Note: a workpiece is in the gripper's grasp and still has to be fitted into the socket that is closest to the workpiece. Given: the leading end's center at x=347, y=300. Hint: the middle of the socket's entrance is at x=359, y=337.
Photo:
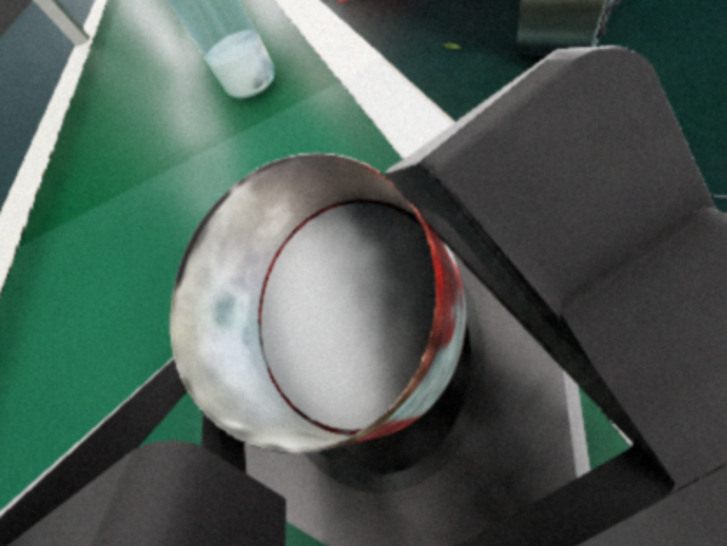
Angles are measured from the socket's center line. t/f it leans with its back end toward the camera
true
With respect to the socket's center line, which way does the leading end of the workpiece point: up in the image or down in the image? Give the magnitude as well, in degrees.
1 deg up
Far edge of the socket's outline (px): x=289, y=308
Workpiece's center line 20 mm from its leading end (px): x=318, y=289
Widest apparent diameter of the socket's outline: 237 px
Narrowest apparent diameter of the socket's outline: 188 px
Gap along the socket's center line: 16.2 mm
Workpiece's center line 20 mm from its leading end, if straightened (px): x=313, y=286
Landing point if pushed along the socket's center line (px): x=369, y=310
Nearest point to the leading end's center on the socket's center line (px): x=335, y=329
